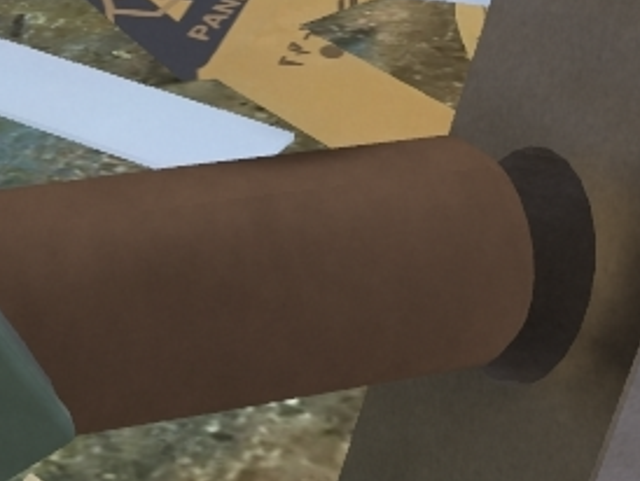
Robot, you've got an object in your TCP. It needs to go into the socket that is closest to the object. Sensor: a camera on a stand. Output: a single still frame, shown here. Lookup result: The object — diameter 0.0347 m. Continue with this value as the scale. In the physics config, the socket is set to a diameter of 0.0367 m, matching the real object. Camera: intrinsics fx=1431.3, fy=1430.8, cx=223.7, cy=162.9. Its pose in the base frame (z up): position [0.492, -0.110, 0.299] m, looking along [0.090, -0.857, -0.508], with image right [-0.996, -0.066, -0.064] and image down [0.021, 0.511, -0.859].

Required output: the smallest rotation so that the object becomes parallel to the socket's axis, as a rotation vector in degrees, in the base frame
[6, -13, -4]

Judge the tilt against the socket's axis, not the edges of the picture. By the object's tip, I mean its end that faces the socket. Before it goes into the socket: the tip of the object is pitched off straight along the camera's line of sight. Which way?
Toward the lens

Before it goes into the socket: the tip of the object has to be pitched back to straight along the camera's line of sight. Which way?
Away from the lens

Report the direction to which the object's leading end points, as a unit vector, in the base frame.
[-0.91, -0.40, -0.13]

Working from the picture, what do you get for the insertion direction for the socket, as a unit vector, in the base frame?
[-0.87, -0.31, -0.37]

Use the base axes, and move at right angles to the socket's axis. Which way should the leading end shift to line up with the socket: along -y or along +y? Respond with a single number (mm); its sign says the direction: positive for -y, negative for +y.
-1

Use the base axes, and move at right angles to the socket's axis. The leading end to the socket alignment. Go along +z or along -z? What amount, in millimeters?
-z, 1 mm

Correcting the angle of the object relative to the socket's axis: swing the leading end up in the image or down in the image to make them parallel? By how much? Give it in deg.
Down, 14 degrees

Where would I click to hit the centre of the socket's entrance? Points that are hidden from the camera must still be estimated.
(519, 265)

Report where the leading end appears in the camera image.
(480, 247)

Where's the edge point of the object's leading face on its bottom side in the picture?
(490, 350)

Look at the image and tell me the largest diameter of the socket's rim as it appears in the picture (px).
242 px

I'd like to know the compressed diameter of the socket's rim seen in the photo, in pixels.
140 px

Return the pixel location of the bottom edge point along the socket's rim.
(504, 385)

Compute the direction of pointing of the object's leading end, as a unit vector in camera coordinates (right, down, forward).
[0.94, -0.11, 0.33]

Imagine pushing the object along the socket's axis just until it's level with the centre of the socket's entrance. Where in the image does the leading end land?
(519, 252)

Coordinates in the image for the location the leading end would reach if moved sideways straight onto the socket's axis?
(480, 260)

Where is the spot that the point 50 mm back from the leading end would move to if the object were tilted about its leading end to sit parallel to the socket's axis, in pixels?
(173, 205)
